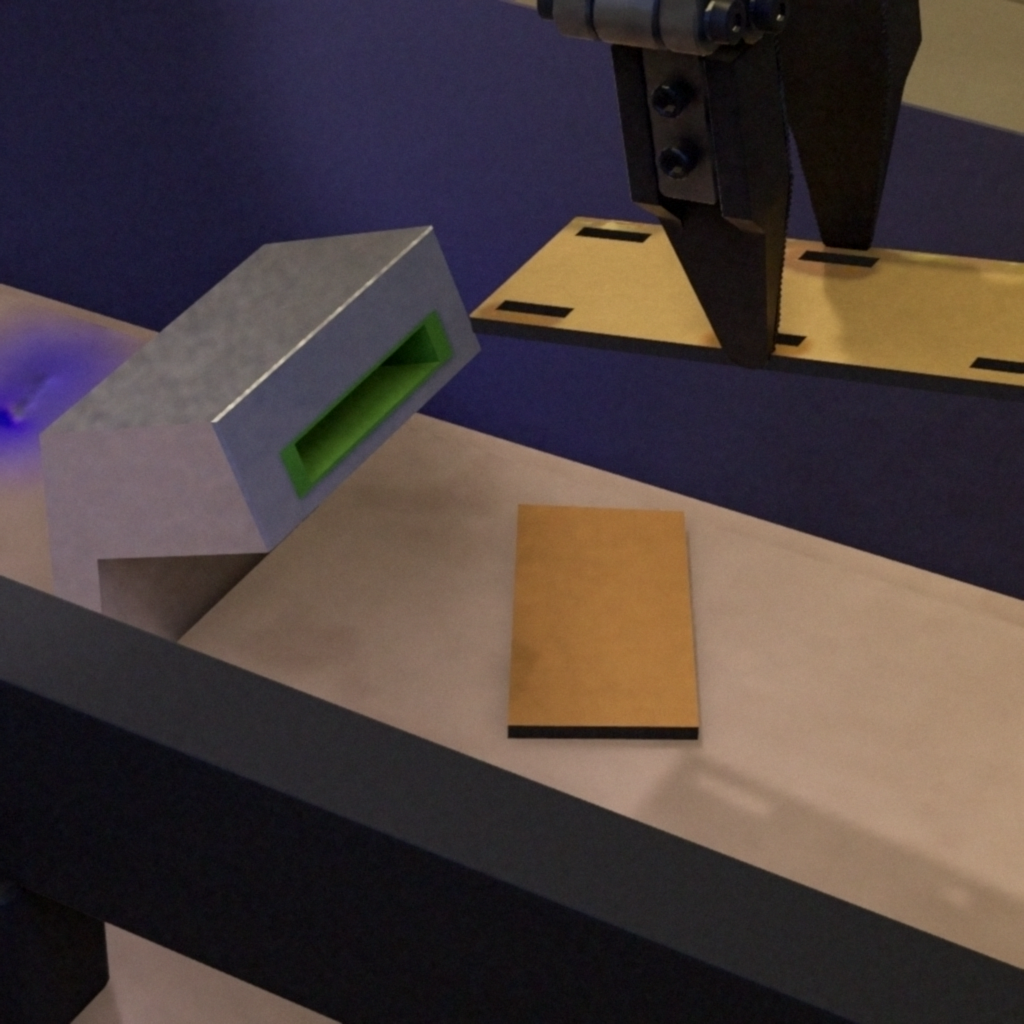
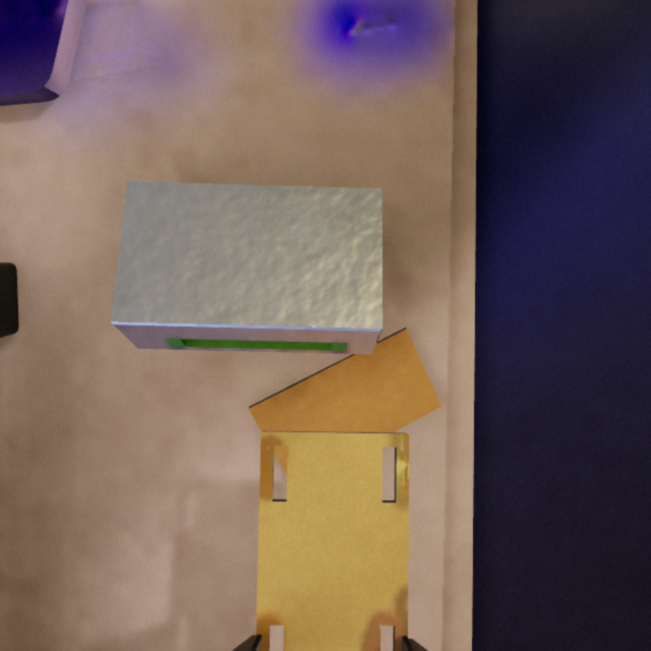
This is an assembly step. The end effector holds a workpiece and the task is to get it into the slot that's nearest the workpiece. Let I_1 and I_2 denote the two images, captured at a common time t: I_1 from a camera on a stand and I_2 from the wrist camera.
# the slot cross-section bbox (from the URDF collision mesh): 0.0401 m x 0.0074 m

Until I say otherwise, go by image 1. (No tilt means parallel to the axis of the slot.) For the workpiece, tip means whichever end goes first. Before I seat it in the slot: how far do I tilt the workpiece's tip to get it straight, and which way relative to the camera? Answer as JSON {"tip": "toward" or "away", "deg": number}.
{"tip": "away", "deg": 6}
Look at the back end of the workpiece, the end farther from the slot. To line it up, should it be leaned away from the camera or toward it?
Toward it
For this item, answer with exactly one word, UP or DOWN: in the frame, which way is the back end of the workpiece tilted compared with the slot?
DOWN
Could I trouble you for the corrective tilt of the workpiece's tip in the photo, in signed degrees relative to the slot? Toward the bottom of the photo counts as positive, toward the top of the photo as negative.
+10°
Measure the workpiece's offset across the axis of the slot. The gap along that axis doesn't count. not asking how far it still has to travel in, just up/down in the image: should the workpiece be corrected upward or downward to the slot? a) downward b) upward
a
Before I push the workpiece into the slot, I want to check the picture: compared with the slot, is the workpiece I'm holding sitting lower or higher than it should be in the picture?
higher
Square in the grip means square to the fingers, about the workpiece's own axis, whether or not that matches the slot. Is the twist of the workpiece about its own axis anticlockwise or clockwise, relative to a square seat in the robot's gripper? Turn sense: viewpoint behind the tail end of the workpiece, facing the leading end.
Clockwise
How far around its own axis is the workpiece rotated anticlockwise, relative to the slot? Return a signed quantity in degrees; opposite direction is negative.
-1
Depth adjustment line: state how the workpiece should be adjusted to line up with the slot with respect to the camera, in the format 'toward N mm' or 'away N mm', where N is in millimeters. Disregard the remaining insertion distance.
toward 13.9 mm
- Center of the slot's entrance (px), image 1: (369, 401)
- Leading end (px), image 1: (525, 273)
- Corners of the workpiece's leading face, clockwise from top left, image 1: (468, 316), (576, 216), (579, 232), (471, 332)
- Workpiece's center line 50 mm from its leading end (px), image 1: (795, 304)
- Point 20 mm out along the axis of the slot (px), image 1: (463, 395)
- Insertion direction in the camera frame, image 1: [-0.79, 0.04, 0.61]
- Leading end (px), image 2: (335, 432)
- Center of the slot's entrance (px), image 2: (257, 344)
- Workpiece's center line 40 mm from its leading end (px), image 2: (332, 602)
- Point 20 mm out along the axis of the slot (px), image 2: (253, 419)
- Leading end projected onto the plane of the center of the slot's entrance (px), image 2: (336, 336)
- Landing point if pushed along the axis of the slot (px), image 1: (411, 284)
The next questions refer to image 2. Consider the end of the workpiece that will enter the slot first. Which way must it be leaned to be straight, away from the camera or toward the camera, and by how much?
Away from the camera, 12°
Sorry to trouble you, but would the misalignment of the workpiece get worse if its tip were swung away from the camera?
No
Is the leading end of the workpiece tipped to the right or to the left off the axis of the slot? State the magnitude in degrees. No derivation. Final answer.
Left, 1°
